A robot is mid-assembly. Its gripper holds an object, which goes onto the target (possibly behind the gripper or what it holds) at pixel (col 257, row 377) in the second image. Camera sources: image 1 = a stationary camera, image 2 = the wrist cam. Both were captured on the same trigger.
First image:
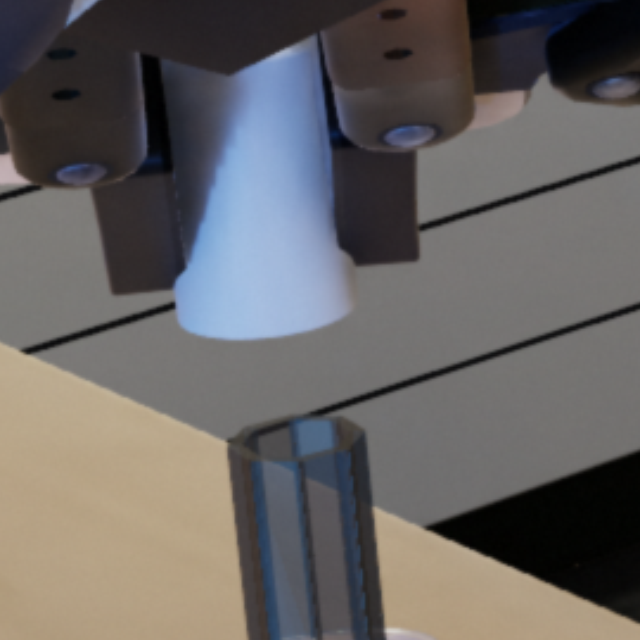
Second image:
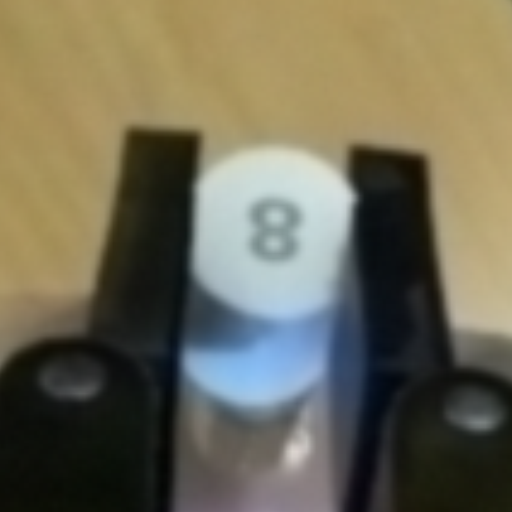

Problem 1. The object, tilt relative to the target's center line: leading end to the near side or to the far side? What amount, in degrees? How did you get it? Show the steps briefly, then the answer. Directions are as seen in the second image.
Leading end at (254, 326)
20 mm back along its center line: (268, 259)
If it were straight, that would be at (268, 264)
The difference has a component of 4.1 px to the far side
At about 9.9 px/mm, that's 4.1 / 9.9 = 0.4 mm
Its tail end leans asin(0.4 / 20) = 1° that way, so its leading end points to the near side
So: near side, 1°

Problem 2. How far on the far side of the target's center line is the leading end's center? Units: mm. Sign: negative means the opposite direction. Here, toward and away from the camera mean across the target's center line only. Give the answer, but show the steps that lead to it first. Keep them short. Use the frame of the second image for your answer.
The second image: leading end at (254, 326), target at (257, 377)
The first image: leading end at (268, 310), target at (296, 437)
Let g be the gap along the axis, d the offset away from the second image's camera, and s the offset to the right in the second image
s ≈ -1.7 mm
In the second image it looks 5.2 mm out along the axis: 0.27 g + 0.96 d + 0.02 s = 5.2
In the first image it looks 12.5 mm out along the axis: 0.94 g + 0.34 d - 0.06 s = 12.5
Solving: g = 12.5 mm, d = 1.9 mm
So: 1.9

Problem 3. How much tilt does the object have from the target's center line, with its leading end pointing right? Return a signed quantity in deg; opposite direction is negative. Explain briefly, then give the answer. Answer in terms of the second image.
Leading end at (254, 326)
20 mm back along its center line: (268, 259)
If it were straight, that would be at (268, 264)
The difference has a component of 1.9 px left
At about 10.55 px/mm, that's 1.9 / 10.55 = 0.2 mm
Its tail end leans asin(0.2 / 20) = 1° that way, so its leading end points right
So: 1
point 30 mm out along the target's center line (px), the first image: (264, 144)
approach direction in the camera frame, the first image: [0.10, 0.94, 0.34]
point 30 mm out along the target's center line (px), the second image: (279, 295)
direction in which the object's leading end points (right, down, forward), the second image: [-0.10, 0.33, 0.94]
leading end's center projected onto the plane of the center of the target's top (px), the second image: (246, 358)
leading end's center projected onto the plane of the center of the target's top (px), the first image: (281, 431)
